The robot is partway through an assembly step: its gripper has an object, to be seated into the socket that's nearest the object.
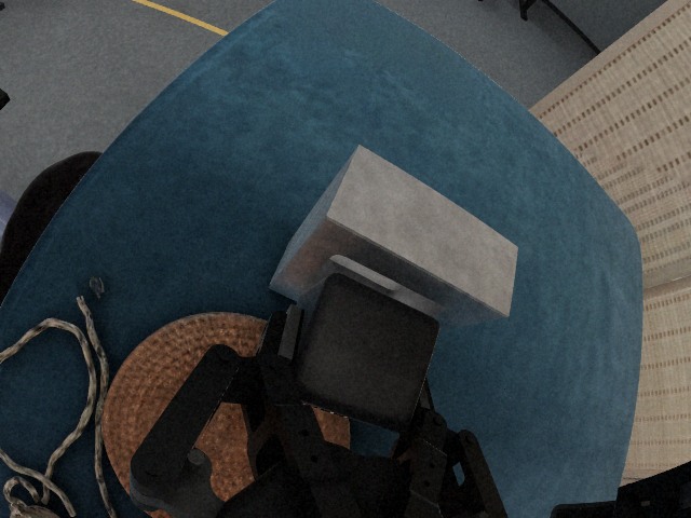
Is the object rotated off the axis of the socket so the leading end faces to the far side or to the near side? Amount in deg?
3 deg to the near side
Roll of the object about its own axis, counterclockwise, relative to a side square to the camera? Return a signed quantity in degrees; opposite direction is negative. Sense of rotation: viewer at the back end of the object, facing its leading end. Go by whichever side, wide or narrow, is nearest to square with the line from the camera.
-20
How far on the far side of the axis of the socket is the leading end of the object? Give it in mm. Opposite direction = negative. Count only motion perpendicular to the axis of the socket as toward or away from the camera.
0.3
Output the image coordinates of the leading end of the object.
[363, 303]
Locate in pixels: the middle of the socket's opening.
[364, 297]
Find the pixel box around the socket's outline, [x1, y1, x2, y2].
[296, 251, 450, 326]
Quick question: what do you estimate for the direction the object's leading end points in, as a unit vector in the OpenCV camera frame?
[0.32, -0.88, 0.36]
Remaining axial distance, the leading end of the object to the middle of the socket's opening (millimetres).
3.0 mm
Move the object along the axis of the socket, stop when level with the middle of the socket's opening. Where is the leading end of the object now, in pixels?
[365, 297]
